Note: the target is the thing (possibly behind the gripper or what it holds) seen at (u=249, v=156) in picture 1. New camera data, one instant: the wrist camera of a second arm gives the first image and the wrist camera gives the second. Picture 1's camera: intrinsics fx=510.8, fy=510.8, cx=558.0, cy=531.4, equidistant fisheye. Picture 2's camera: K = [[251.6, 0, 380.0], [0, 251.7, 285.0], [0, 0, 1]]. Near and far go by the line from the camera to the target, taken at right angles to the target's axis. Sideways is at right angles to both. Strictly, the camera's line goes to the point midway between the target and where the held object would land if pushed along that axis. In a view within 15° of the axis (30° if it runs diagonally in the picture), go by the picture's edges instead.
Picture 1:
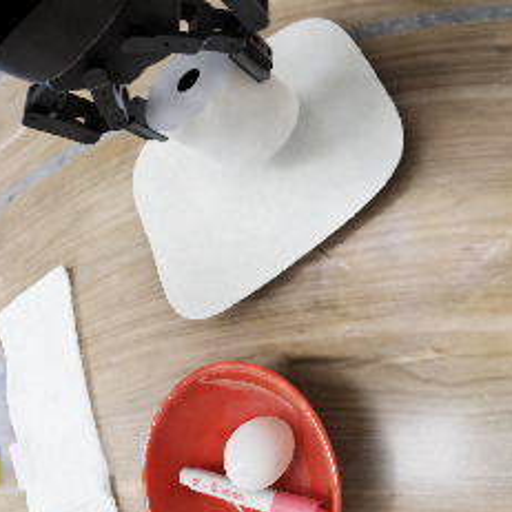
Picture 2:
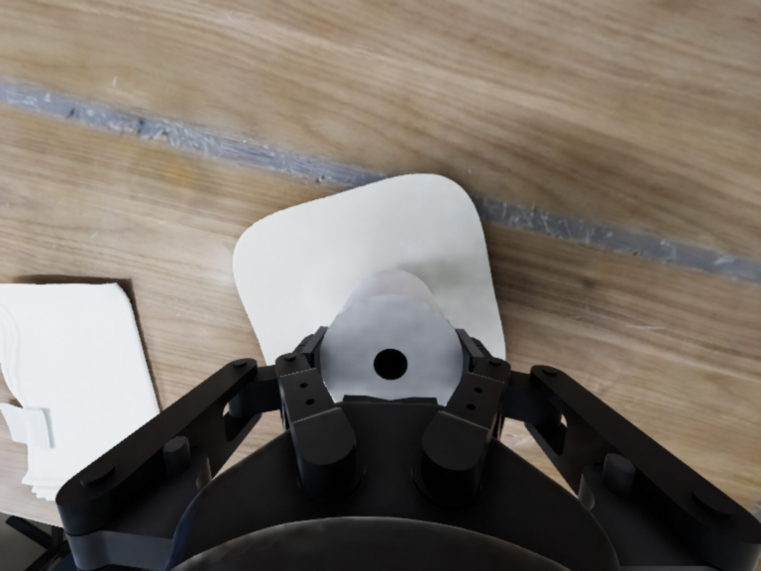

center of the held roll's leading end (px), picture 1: (255, 126)
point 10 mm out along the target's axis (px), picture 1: (242, 151)
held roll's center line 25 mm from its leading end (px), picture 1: (236, 113)
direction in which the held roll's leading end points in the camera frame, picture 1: [0.01, -0.29, 0.96]
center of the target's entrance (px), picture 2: (371, 316)
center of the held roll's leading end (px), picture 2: (391, 312)
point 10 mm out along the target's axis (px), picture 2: (370, 319)
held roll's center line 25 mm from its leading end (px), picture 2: (391, 323)
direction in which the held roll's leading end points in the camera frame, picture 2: [0.05, -0.21, 0.98]

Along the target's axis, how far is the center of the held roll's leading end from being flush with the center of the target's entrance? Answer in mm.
Hard to tell from this far: probably 6 to 49 mm. A closer look would help.
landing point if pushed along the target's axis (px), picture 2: (391, 306)
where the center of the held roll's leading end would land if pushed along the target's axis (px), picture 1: (268, 136)

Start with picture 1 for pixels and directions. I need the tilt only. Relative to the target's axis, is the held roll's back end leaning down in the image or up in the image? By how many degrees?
1 degree down

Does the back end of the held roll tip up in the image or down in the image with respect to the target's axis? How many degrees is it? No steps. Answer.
1 degree down

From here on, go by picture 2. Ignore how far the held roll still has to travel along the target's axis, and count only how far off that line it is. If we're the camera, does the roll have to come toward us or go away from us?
away from us
